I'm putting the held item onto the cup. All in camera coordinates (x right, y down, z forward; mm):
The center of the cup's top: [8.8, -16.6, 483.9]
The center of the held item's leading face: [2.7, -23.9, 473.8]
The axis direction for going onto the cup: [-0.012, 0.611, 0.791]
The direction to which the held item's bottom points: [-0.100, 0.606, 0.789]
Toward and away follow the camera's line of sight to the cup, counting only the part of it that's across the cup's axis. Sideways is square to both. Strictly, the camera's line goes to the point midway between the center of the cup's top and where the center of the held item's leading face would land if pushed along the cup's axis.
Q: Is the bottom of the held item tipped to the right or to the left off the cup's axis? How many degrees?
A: Left, 5 degrees
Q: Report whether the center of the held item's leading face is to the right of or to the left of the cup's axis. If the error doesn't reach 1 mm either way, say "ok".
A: Left
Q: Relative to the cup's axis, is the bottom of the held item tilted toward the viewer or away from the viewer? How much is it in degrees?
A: 0 degrees
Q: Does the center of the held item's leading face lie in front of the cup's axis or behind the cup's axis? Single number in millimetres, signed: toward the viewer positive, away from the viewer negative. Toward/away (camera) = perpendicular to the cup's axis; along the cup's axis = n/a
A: 1
